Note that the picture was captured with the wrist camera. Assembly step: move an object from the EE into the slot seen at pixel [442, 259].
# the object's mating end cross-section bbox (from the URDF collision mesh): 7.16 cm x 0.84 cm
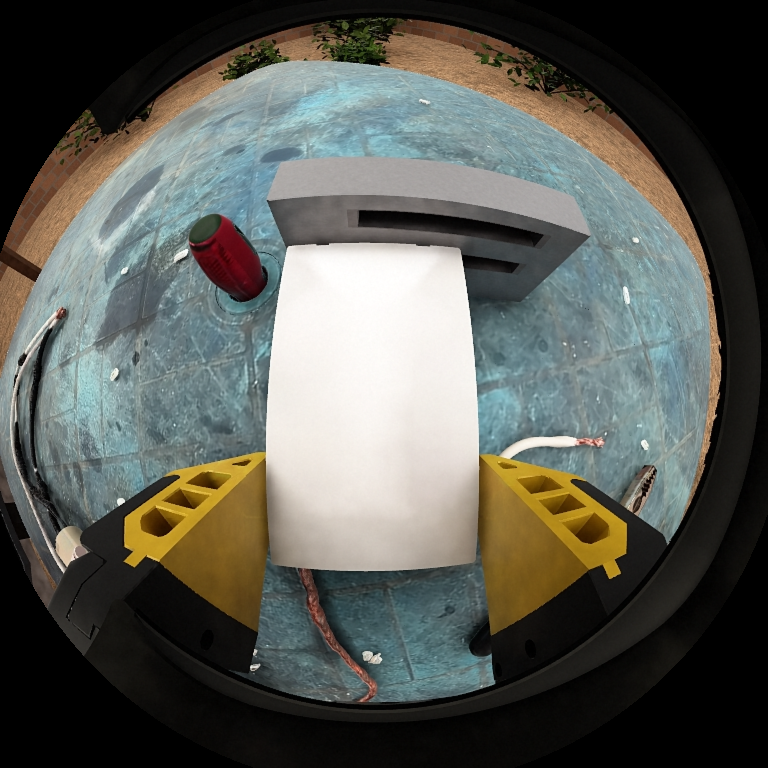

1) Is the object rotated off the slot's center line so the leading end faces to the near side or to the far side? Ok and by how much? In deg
far side, 1°
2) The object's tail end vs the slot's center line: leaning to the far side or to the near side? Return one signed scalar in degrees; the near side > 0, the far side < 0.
1
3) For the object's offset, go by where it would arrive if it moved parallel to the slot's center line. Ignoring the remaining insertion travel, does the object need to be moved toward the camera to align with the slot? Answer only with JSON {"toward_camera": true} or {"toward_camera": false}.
{"toward_camera": false}
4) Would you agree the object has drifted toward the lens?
Yes
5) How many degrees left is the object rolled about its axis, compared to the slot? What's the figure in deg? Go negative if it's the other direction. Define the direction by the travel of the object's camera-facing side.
1
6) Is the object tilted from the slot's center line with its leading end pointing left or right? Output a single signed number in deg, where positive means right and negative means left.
-1
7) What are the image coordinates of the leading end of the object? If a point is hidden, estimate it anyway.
[373, 247]
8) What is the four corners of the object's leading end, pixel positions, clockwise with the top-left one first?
[287, 245], [459, 246], [455, 256], [291, 256]
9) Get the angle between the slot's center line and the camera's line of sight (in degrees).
55°
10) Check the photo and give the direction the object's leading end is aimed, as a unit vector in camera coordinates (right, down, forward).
[-0.01, -0.98, 0.20]
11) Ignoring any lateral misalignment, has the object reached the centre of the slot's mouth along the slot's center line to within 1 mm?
yes
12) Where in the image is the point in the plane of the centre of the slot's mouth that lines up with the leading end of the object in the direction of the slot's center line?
[373, 247]
